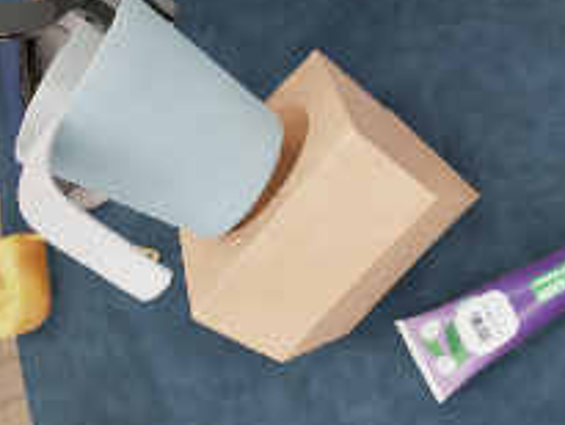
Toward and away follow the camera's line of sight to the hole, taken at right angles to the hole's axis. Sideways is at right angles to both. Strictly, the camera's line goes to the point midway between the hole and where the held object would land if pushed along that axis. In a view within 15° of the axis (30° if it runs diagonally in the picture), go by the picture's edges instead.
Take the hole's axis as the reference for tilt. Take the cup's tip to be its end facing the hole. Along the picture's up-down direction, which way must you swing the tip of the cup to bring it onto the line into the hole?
Downward
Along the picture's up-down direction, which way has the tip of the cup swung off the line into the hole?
Upward
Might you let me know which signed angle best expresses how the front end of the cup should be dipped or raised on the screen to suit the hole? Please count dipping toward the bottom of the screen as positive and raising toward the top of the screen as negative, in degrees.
+2.0°
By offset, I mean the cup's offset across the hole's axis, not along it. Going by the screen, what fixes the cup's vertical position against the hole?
Bring it higher
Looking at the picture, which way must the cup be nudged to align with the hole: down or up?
Up
